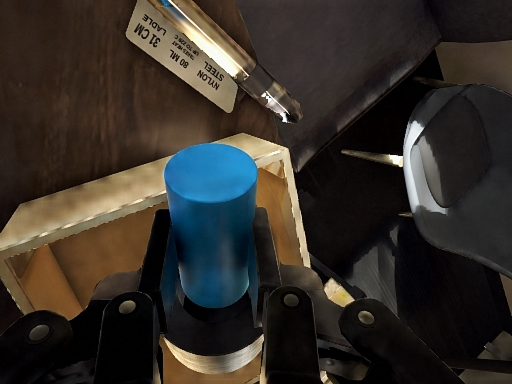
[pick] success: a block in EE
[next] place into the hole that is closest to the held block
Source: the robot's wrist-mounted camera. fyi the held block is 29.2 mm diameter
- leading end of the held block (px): (215,277)
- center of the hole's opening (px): (215,283)
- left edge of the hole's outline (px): (176,288)
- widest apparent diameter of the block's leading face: 69 px
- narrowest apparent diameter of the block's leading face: 58 px
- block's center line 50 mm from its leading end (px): (212,192)
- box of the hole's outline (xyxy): [177, 249, 253, 322]
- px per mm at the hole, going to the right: 2.3
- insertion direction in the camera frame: [-0.06, 0.60, 0.80]
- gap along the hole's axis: 6.4 mm
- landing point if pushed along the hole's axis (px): (216,283)

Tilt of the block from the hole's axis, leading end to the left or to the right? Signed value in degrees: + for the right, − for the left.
-1

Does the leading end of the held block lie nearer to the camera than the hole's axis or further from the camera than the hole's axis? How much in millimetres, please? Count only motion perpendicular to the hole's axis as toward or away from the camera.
further, 0.1 mm

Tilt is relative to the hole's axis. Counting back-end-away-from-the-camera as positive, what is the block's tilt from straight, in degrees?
11 degrees

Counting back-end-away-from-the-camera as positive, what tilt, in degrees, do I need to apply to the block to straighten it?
-11 degrees
